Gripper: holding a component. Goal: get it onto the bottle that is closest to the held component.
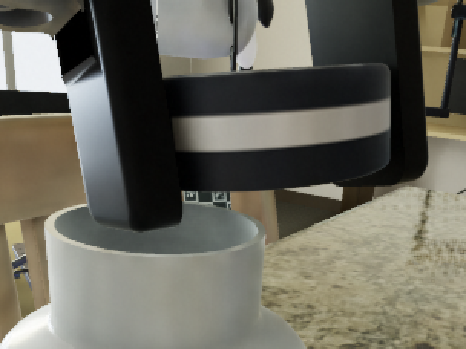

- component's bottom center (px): x=264, y=167
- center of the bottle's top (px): x=159, y=223
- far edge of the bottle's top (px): x=167, y=199
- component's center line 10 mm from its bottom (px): x=259, y=101
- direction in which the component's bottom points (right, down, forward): [0.06, 0.92, 0.39]
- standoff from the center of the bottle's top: 7.5 mm
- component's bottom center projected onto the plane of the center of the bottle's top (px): x=261, y=213
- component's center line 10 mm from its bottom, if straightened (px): x=268, y=101

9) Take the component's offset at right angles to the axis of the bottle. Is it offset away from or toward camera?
Away

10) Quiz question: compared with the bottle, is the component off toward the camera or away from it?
Away from it

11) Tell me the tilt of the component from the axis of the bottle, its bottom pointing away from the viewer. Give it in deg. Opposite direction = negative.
-1.1

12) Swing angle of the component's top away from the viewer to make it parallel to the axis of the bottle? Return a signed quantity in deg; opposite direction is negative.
-1.1

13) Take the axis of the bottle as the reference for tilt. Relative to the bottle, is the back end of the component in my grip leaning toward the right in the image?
No

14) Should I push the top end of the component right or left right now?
Right
